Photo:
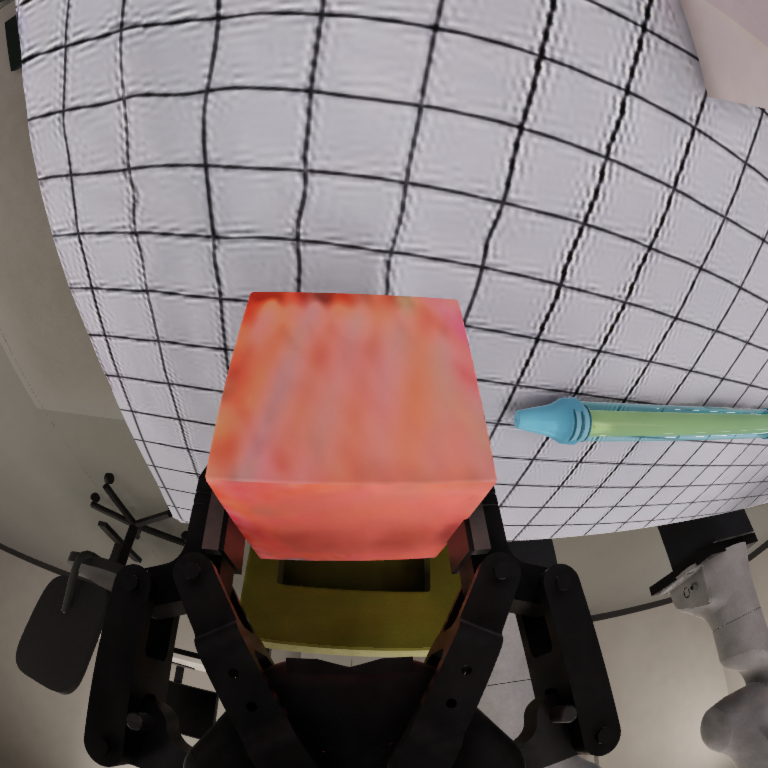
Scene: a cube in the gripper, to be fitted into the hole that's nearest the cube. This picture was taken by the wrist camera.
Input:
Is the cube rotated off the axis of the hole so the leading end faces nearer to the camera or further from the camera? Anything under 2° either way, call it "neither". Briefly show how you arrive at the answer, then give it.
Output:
If it were straight, the cube would be seen about 33° from end-on
It's seen about 26° from end-on
Its tail end leans 33 - 26 = 7° nearer to the camera, so its leading end points further from the camera
So: further

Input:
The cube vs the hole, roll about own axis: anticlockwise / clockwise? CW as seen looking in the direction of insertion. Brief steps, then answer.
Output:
Across its leading end, its midline runs from (260, 480) to (428, 481)
Matched to the hole, that would run from (261, 474) to (429, 486)
So it's rolled about 4° anticlockwise
So: anticlockwise

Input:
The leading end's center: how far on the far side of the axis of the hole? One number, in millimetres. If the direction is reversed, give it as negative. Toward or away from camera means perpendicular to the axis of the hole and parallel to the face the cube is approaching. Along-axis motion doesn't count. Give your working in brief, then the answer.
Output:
Leading end at (345, 482), hole at (355, 522)
Gap along the axis ≈ 37.5 mm
Pushed straight in, it lands at (344, 522)
Its miss has a component of 0.3 px nearer to the camera
Scale that way ≈ 1.75 px/mm
Offset = 0.3 / 1.75 = 0.2 mm
So: -0.2

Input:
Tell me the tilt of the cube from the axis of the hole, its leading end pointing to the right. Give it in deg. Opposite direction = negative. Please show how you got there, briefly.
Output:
Leading end at (345, 482)
50 mm back along its center line: (347, 411)
If it were straight, that would be at (346, 397)
The difference has a component of 2.0 px to the right
At about 3.11 px/mm, that's 2.0 / 3.11 = 0.6 mm
Its tail end leans asin(0.6 / 50) = 1° that way, so its leading end points to the left
So: -1

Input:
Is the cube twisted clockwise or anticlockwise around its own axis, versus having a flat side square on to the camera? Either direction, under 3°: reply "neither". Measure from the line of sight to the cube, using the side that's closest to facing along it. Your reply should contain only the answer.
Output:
neither

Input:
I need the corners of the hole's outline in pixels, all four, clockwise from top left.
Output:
(292, 461), (424, 468), (433, 591), (272, 583)

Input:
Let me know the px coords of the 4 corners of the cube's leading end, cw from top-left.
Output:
(269, 414), (420, 416), (438, 558), (253, 559)

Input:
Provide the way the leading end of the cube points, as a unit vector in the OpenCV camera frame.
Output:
[-0.10, 0.65, 0.76]

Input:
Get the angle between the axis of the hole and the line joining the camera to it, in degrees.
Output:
28°
